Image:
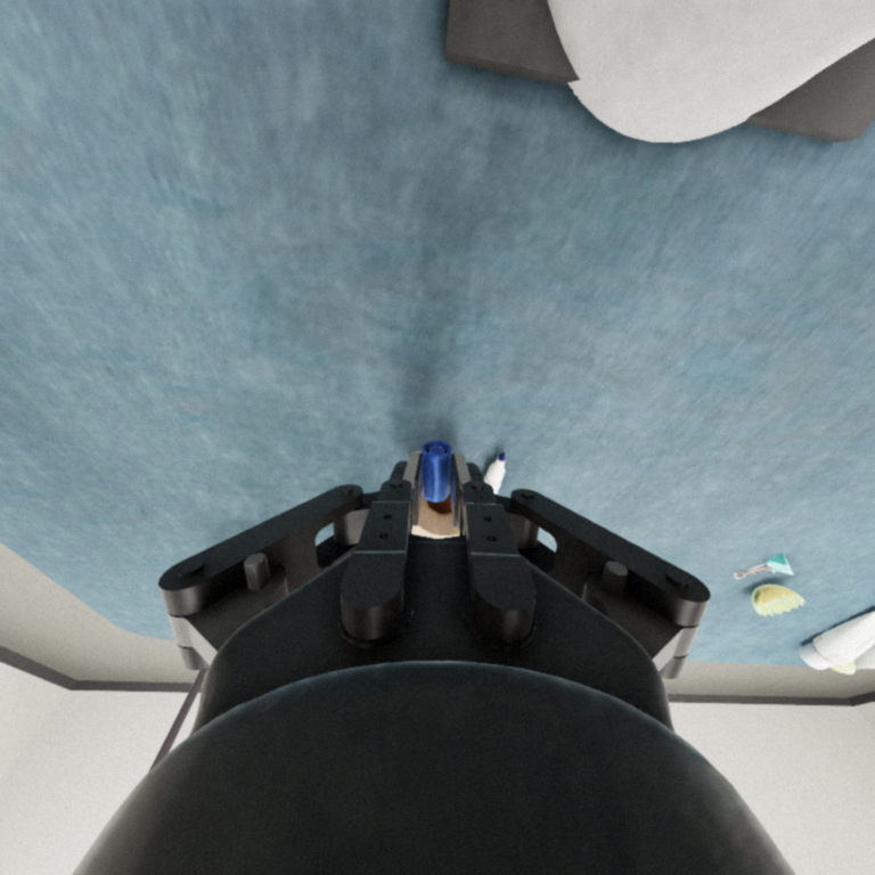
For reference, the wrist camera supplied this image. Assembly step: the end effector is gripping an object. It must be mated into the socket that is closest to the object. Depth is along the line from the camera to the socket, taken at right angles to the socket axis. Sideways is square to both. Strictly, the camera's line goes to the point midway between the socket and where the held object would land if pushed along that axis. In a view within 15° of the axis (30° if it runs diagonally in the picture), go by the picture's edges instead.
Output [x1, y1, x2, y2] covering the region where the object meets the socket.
[390, 420, 510, 540]
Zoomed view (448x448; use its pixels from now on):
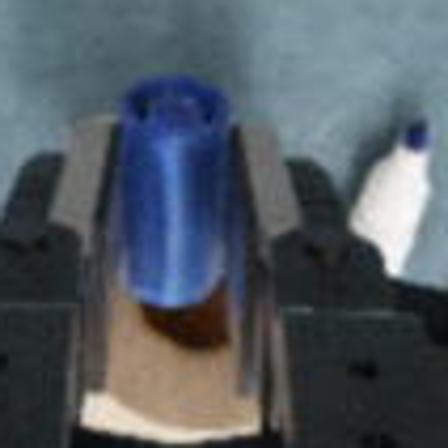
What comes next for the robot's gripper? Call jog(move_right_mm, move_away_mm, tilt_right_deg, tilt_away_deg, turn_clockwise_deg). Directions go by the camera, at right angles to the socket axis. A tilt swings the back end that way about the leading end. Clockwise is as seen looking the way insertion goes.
jog(5.0, 1.9, 15, -22, 0)
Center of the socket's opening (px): (198, 287)
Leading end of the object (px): (170, 274)
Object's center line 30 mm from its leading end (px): (174, 109)
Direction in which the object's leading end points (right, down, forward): [-0.02, 0.87, 0.50]
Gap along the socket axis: 4.7 mm
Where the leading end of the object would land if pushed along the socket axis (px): (165, 286)
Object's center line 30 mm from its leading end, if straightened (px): (203, 182)
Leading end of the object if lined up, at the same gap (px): (204, 275)
